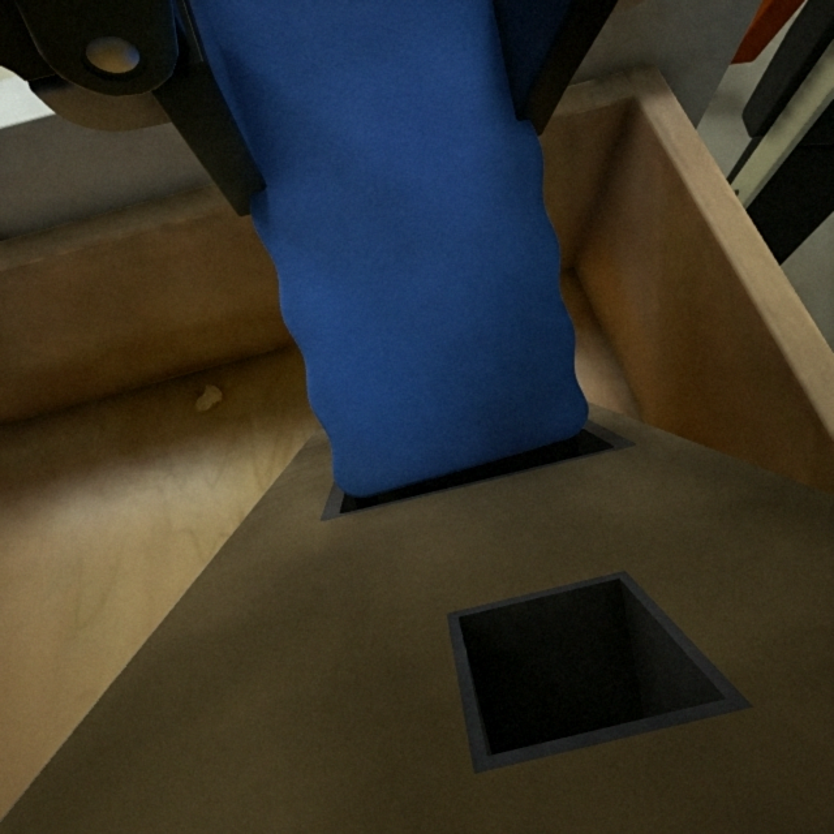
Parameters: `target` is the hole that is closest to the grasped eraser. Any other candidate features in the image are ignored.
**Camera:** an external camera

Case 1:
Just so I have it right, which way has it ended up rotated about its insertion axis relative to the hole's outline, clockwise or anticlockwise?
Anticlockwise
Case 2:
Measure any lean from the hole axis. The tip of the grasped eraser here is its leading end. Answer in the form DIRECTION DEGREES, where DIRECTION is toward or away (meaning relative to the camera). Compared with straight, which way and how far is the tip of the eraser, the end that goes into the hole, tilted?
away 3
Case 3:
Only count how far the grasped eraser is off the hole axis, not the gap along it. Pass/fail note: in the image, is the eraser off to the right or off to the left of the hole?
Off to the left
